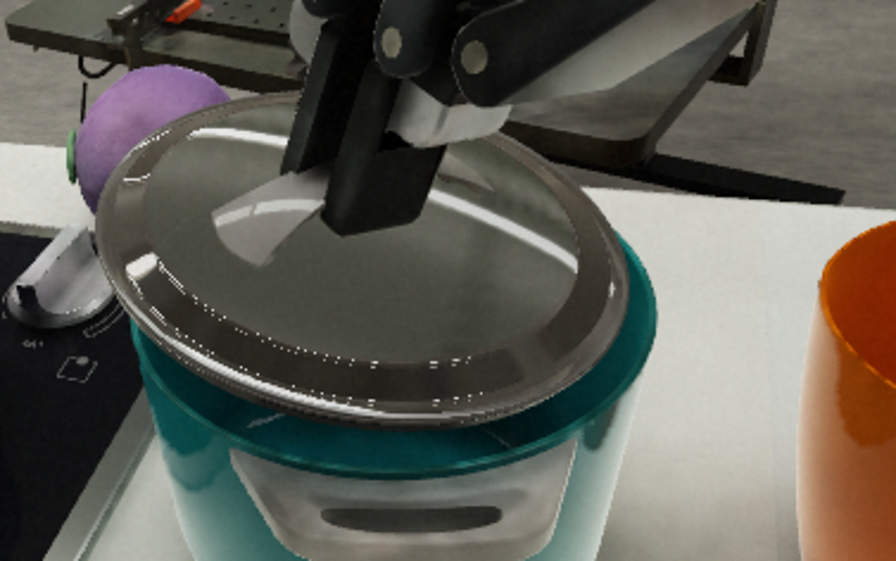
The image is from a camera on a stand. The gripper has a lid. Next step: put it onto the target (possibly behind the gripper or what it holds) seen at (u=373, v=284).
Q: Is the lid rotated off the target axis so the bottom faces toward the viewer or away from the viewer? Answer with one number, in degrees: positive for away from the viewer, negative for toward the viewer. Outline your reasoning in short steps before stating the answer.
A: Bottom at (346, 240)
10 mm back along its center line: (354, 205)
If it were straight, that would be at (345, 203)
The difference has a component of 1.3 px toward the viewer
At about 2.55 px/mm, that's 1.3 / 2.55 = 0.5 mm
Its rear end leans asin(0.5 / 10) = 3° that way, so its bottom points away from the viewer
Answer: +3

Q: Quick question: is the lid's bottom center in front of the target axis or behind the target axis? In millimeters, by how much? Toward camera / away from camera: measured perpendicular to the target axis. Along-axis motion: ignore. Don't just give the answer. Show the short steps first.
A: Bottom at (346, 240), target at (373, 284)
Gap along the axis ≈ 12.5 mm
Pushed straight on, it lands at (347, 284)
Its miss has a component of 0.9 px away from the viewer
Scale that way ≈ 2.68 px/mm
Offset = 0.9 / 2.68 = 0.3 mm
Answer: 0.3 mm behind

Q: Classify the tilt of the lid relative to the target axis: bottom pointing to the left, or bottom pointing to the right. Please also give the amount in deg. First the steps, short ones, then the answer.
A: Bottom at (346, 240)
10 mm back along its center line: (354, 205)
If it were straight, that would be at (345, 203)
The difference has a component of 8.9 px to the right
At about 4.79 px/mm, that's 8.9 / 4.79 = 1.9 mm
Its rear end leans asin(1.9 / 10) = 11° that way, so its bottom points to the left
Answer: 11° left

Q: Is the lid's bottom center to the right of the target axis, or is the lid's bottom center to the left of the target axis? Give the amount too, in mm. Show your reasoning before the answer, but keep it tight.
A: Bottom at (346, 240), target at (373, 284)
Gap along the axis ≈ 12.5 mm
Pushed straight on, it lands at (347, 284)
Its miss has a component of 25.4 px to the left
Scale that way ≈ 4.52 px/mm
Offset = 25.4 / 4.52 = 5.6 mm
Answer: 5.6 mm left
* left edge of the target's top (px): (131, 289)
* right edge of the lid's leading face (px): (608, 268)
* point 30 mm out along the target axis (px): (371, 173)
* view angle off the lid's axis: 52°
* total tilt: 11°
